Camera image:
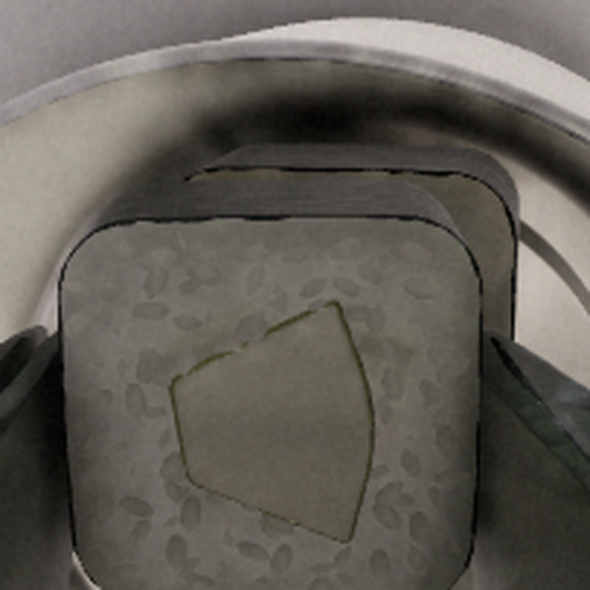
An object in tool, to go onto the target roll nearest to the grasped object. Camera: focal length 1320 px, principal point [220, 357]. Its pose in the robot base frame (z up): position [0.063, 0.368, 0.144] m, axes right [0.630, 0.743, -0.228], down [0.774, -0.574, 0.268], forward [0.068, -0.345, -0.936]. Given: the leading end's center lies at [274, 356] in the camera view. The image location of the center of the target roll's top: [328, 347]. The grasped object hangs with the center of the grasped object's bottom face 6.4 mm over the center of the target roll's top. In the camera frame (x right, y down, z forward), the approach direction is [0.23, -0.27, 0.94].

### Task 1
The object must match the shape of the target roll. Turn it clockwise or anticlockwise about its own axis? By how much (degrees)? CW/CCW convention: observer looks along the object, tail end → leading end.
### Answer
Clockwise, 1°

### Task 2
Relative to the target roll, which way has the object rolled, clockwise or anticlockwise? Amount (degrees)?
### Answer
Anticlockwise, 1°

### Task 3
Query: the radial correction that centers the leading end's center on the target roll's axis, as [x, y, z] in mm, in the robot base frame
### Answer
[3.8, 3.8, 0.0]

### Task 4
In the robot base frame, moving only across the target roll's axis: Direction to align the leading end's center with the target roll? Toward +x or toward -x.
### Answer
+x

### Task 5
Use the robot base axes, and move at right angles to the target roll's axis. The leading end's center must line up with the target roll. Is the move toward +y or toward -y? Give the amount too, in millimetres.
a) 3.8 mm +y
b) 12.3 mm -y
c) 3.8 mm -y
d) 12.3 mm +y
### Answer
a

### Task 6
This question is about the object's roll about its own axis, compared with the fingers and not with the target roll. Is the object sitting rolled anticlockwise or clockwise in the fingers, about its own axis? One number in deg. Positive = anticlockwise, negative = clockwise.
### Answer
0

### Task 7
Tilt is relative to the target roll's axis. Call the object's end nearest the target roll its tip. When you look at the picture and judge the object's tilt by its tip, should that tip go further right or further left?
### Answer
The tip should go further right.

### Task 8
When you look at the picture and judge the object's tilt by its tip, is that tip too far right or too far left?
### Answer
The tip is too far left.

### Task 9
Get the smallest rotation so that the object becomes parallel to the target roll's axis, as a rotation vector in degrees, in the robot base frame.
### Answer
[7, -7, 0]

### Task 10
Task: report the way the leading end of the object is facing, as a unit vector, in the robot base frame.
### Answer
[-0.12, -0.12, -0.98]

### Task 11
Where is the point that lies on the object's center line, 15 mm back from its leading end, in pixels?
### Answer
[271, 397]

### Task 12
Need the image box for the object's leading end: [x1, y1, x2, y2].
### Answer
[86, 174, 459, 521]

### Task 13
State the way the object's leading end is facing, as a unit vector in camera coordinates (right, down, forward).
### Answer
[0.06, -0.29, 0.96]

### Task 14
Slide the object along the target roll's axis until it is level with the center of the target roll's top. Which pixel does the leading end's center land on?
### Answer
[284, 341]

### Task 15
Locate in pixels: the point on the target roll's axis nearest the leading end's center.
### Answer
[320, 362]
